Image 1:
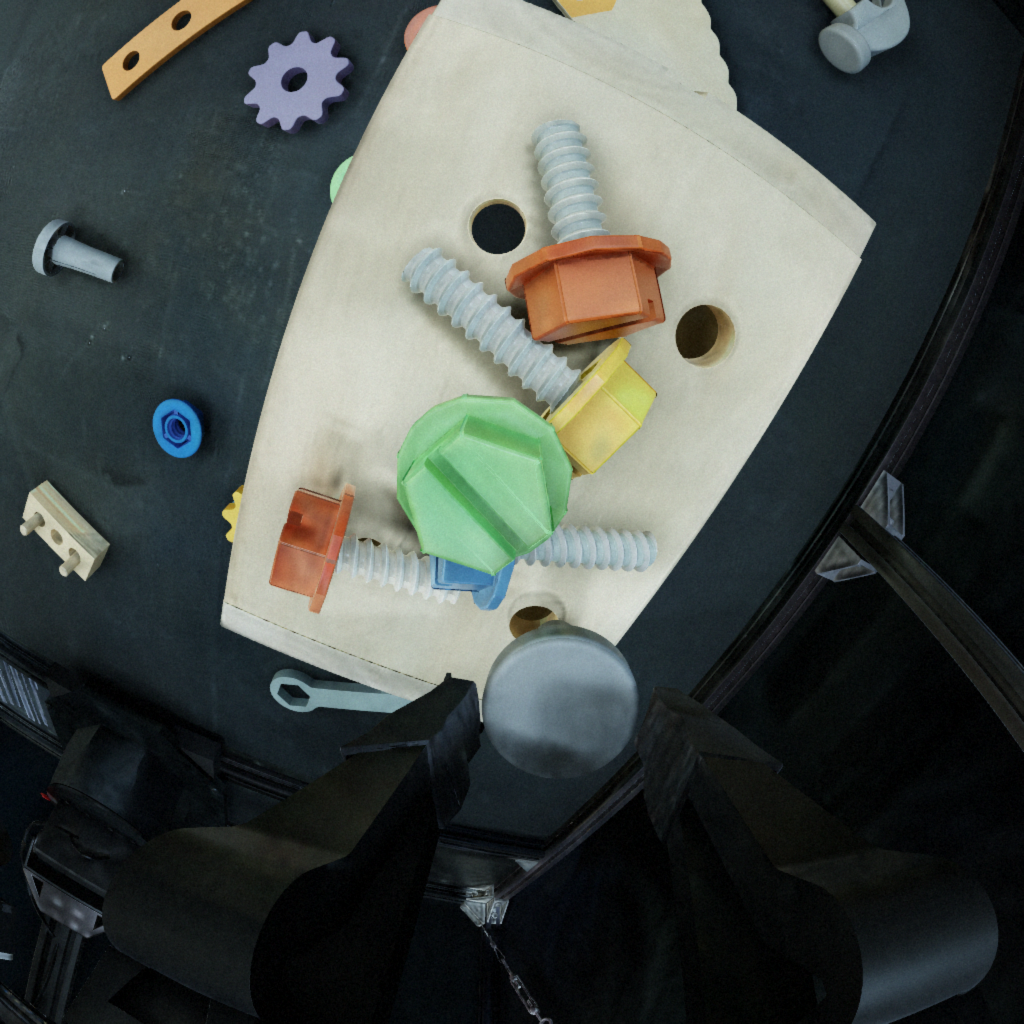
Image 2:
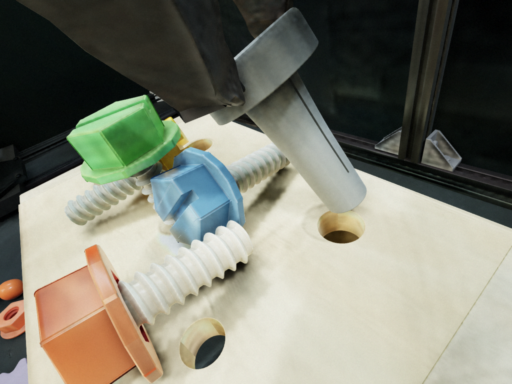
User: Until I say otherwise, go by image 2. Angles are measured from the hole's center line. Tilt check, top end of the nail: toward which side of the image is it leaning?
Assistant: Left

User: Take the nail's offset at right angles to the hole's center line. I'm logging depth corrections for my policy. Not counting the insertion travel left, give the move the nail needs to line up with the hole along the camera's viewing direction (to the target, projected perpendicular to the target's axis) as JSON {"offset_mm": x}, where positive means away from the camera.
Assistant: {"offset_mm": -5.9}

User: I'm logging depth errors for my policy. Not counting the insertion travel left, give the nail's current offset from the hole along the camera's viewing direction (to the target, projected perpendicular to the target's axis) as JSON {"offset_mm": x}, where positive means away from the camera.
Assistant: {"offset_mm": 5.9}

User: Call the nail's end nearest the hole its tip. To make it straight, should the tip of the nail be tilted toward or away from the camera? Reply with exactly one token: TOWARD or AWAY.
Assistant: AWAY

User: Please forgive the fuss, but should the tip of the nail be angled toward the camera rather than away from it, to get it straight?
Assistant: No

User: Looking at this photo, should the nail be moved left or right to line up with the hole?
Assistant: It should be moved left.

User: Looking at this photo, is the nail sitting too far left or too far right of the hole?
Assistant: It's sitting too far right.
